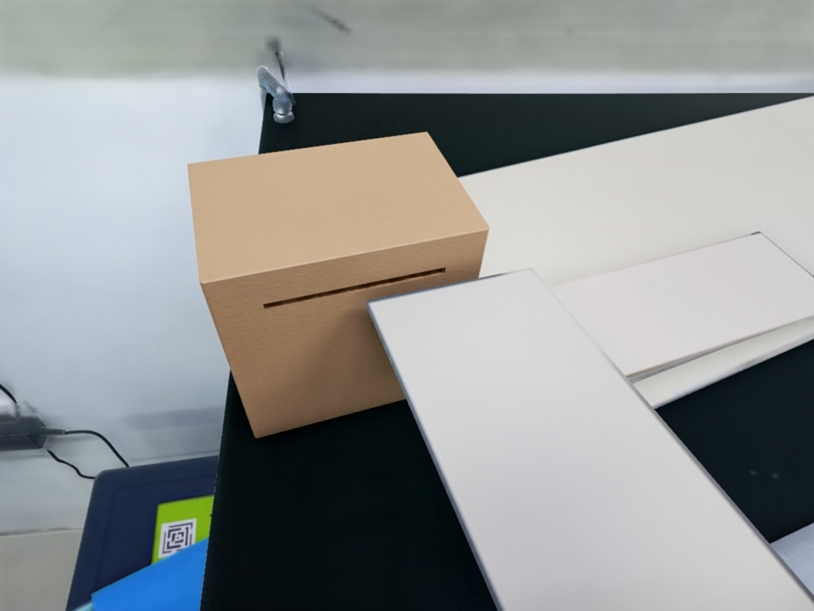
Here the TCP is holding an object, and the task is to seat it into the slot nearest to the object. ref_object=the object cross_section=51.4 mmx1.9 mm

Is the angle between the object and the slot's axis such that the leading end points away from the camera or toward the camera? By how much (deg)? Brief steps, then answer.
If it were straight, the object would be seen about 52° from end-on
It's seen about 45° from end-on
Its rear end leans 52 - 45 = 7° toward the camera, so its leading end points away from the camera
Answer: Away, 7°

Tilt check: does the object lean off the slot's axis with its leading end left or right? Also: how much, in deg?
Left, 3°

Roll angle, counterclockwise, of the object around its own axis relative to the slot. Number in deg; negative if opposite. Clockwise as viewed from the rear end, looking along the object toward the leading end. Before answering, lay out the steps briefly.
Across its leading end, its midline runs from x=366, y=303 to x=530, y=268
Matched to the slot, that would run from x=366, y=303 to x=530, y=268
So it's rolled about 0°
Answer: 0

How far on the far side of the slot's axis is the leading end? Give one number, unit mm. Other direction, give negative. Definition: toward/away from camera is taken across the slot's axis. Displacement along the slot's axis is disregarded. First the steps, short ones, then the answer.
Leading end at x=451, y=285, slot at x=358, y=288
Gap along the axis ≈ 4.2 mm
Pushed straight in, it lands at x=446, y=275
Its miss has a component of 24.2 px away from the camera
Scale that way ≈ 2.26 px/mm
Offset = 24.2 / 2.26 = 10.7 mm
Answer: 10.7

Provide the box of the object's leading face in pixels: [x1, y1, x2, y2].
[366, 265, 530, 306]

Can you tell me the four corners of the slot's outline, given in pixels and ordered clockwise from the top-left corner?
x=263, y=304, x=445, y=267, x=444, y=273, x=264, y=311

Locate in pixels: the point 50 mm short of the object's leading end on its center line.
x=538, y=420

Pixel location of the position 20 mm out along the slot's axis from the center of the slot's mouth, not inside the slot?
x=378, y=343

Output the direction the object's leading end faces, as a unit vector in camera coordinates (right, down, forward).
[-0.33, -0.63, 0.71]

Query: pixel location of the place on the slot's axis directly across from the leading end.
x=362, y=299

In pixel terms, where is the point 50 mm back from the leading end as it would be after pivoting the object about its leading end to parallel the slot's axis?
x=531, y=436

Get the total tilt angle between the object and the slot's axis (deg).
8°
